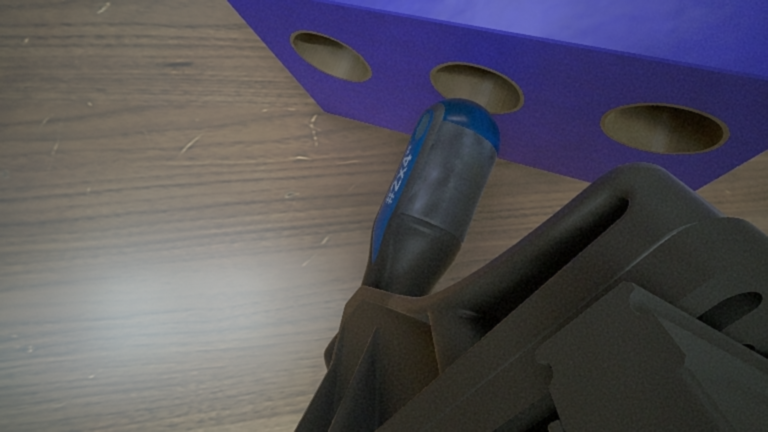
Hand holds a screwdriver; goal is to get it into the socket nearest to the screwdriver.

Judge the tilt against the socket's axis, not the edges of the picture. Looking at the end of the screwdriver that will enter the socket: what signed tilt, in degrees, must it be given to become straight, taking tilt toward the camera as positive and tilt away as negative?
3°
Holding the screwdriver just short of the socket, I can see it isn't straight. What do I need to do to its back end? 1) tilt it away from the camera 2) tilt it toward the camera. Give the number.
1
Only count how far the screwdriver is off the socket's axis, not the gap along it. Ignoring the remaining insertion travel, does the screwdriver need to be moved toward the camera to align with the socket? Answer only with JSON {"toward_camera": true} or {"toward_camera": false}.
{"toward_camera": true}
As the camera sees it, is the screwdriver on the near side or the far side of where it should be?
the far side
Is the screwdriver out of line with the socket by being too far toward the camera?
No
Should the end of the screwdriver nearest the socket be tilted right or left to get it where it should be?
left
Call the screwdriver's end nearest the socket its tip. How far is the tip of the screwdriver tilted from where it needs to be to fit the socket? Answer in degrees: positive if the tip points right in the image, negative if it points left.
+2°
